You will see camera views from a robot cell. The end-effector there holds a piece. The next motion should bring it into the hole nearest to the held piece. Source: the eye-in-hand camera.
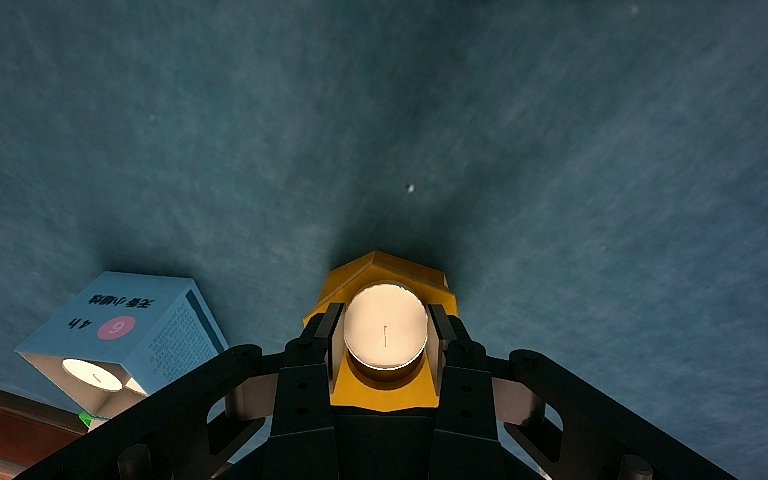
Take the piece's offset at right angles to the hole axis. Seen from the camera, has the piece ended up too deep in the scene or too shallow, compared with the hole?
Too shallow
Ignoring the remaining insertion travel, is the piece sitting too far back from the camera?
No.
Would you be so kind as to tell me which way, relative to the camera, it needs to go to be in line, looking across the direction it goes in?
Away from the camera
